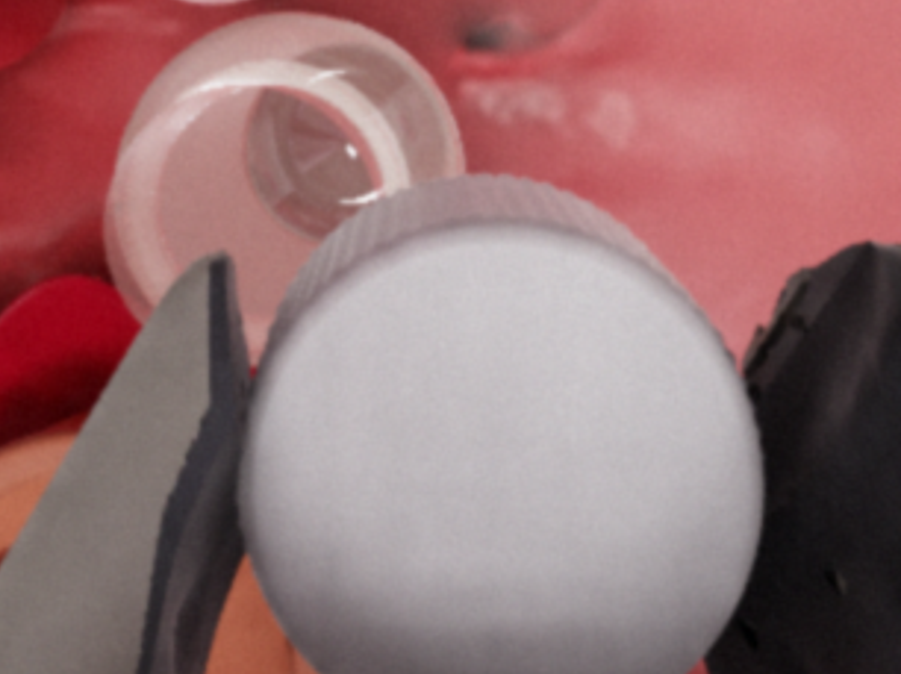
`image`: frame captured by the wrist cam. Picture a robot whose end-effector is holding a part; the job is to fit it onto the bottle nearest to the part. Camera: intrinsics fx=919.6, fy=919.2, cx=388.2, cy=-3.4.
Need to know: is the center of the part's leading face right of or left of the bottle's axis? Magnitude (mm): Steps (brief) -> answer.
Leading end at (481, 393), bottle at (262, 207)
Gap along the axis ≈ 46.2 mm
Pushed straight on, it lands at (462, 288)
Its miss has a component of 199.9 px right
Scale that way ≈ 6.79 px/mm
Offset = 199.9 / 6.79 = 29.4 mm
Answer: Right, 29.4 mm

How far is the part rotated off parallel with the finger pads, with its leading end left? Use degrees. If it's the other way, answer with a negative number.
0

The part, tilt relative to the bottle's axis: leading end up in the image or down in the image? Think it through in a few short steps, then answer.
Leading end at (481, 393)
10 mm back along its center line: (491, 443)
If it were straight, that would be at (488, 433)
The difference has a component of 10.9 px down in the image
At about 12.26 px/mm, that's 10.9 / 12.26 = 0.9 mm
Its tail end leans asin(0.9 / 10) = 5° that way, so its leading end points up in the image
Answer: Up

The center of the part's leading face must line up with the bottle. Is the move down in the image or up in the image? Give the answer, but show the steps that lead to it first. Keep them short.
Leading end at (481, 393), bottle at (262, 207)
Gap along the axis ≈ 46.2 mm
Pushed straight on, it lands at (462, 288)
Its miss has a component of 79.4 px down in the image
Scale that way ≈ 6.95 px/mm
Offset = 79.4 / 6.95 = 11.4 mm
Answer: Up
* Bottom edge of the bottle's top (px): (260, 353)
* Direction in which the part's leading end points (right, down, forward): [0.01, 0.01, 1.00]
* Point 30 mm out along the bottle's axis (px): (216, 241)
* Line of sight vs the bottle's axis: 12 degrees
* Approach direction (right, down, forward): [0.04, 0.10, 0.99]
